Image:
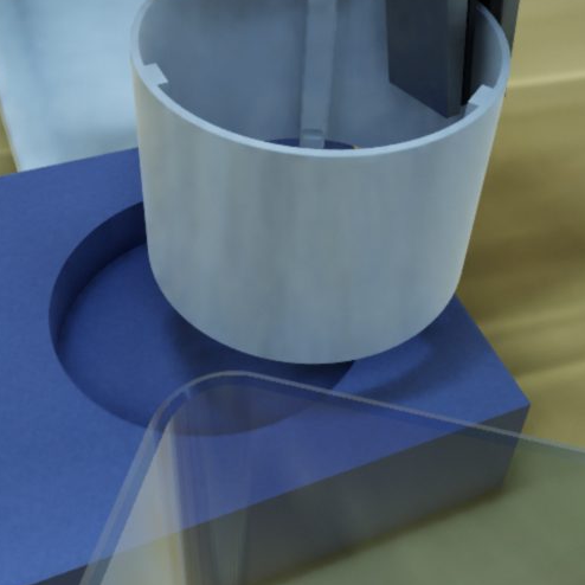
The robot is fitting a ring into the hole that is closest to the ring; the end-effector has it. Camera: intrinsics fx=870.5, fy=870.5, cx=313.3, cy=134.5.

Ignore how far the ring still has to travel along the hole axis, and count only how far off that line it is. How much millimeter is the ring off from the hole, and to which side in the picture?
24.5 mm to the right
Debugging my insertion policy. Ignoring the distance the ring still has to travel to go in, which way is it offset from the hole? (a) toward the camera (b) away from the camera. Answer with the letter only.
b
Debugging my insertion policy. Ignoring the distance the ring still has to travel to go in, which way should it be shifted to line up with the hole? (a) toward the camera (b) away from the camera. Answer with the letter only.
a
